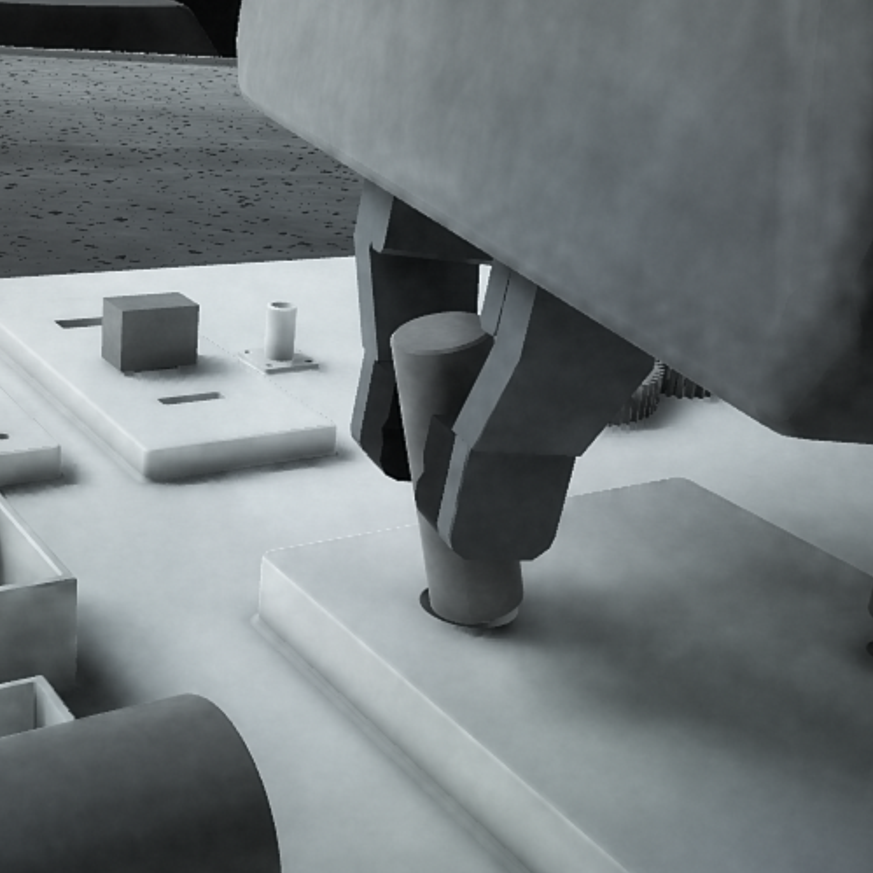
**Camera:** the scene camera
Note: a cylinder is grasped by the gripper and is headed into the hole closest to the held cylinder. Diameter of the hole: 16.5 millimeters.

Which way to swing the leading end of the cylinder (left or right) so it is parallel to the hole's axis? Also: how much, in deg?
13° left
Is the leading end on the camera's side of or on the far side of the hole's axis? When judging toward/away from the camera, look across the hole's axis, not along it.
camera's side
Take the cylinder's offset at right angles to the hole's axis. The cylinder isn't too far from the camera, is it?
No, it isn't.
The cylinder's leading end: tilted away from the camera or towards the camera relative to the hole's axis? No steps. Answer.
away
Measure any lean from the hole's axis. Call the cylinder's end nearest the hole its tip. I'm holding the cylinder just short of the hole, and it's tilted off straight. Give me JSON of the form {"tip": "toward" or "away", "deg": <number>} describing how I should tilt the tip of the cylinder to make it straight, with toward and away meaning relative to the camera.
{"tip": "toward", "deg": 7}
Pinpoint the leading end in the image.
[477, 598]
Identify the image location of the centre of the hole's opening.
[468, 603]
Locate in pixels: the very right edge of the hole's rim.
[517, 610]
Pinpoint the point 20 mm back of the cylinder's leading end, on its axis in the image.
[463, 496]
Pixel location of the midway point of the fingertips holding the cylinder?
[439, 508]
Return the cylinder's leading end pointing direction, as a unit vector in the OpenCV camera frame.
[0.15, 0.88, 0.46]
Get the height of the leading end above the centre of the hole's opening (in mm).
2.6
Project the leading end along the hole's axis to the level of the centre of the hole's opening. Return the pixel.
[475, 612]
